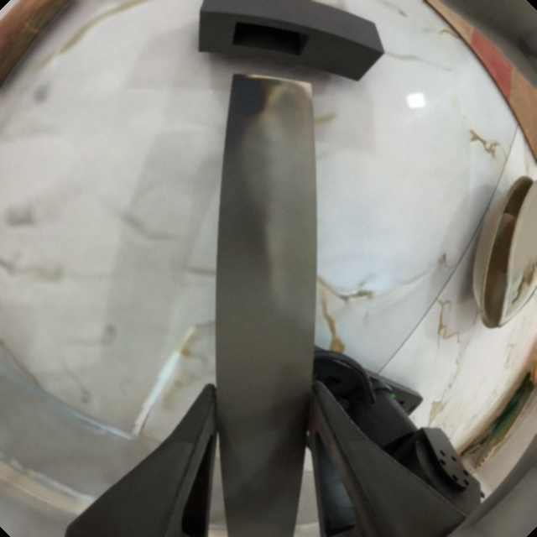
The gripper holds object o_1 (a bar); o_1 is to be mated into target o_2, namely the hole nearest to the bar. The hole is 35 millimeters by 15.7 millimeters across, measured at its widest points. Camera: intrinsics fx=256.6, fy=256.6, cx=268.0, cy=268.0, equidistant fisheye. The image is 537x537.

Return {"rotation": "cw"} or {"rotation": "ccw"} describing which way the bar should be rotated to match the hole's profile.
{"rotation": "cw"}
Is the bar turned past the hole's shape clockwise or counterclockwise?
counterclockwise
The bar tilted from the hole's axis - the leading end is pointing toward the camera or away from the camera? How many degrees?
Away, 2°
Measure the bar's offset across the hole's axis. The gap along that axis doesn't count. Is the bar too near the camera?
No
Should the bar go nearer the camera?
Yes
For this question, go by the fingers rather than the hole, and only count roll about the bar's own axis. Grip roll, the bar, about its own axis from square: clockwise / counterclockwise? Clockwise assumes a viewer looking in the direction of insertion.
Clockwise
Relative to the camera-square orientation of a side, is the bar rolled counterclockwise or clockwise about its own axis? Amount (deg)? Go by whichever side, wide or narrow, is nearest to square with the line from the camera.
Clockwise, 8°
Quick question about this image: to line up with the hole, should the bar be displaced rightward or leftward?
It should be displaced leftward.
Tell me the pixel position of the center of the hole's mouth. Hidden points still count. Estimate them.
(270, 38)
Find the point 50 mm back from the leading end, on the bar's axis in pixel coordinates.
(267, 185)
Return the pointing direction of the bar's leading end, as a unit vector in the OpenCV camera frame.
[0.02, -1.00, 0.04]
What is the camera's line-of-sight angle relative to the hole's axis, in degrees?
39°
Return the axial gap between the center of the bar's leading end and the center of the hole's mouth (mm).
27.9 mm
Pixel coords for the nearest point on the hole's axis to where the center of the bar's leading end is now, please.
(268, 76)
